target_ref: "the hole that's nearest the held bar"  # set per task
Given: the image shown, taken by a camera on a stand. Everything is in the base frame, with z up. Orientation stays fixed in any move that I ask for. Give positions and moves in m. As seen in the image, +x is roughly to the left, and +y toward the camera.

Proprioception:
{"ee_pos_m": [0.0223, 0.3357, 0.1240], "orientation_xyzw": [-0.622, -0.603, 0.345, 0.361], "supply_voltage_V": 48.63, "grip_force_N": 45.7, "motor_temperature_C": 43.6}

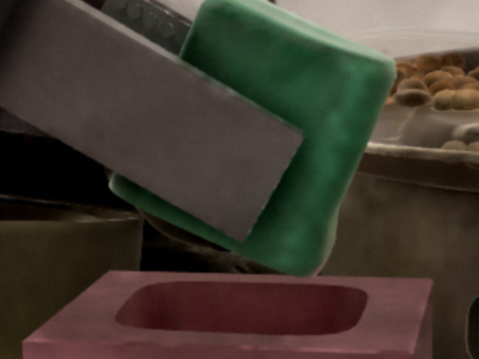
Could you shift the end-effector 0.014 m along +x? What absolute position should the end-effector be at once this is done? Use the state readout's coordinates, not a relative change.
[0.0363, 0.3357, 0.1240]
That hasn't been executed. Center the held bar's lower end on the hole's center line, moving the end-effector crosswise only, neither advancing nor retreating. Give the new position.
[0.0181, 0.3353, 0.1240]
